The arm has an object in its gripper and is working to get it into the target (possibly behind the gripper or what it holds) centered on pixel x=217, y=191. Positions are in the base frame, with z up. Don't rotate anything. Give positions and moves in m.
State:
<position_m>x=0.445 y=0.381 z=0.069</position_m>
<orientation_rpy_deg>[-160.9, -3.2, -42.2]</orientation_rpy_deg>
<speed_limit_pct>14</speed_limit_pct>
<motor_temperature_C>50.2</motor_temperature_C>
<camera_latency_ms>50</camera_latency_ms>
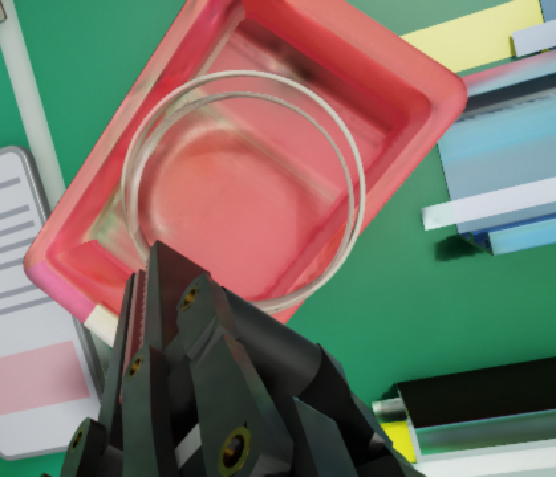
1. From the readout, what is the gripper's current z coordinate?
0.069 m
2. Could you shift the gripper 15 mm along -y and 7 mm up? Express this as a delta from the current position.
x=0.000 y=-0.015 z=0.007
